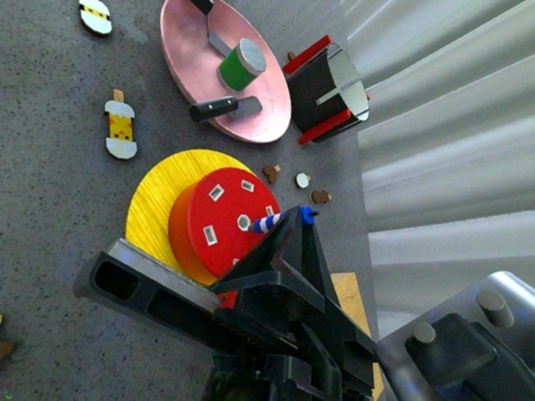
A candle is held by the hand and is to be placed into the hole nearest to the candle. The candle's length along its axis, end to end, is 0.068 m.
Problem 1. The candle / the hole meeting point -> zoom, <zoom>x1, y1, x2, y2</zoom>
<zoom>200, 170, 300, 270</zoom>
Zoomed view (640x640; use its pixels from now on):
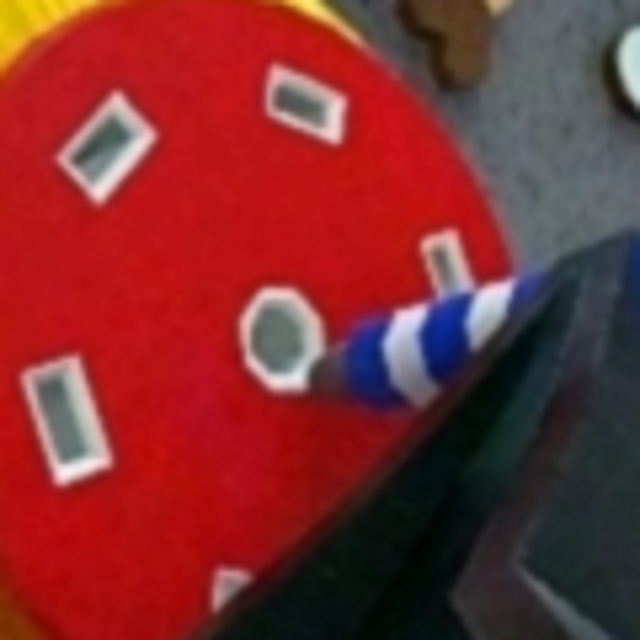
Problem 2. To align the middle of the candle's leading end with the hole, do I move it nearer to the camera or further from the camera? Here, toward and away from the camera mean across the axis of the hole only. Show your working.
Leading end at (321, 380), hole at (284, 340)
Gap along the axis ≈ 8.7 mm
Pushed straight in, it lands at (280, 391)
Its miss has a component of 16.9 px nearer to the camera
Scale that way ≈ 5.66 px/mm
Offset = 16.9 / 5.66 = 3.0 mm
So: Further
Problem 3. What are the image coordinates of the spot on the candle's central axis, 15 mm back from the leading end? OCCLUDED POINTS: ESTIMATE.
(399, 361)
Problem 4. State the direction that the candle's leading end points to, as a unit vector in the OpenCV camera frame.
[-0.70, 0.24, 0.68]
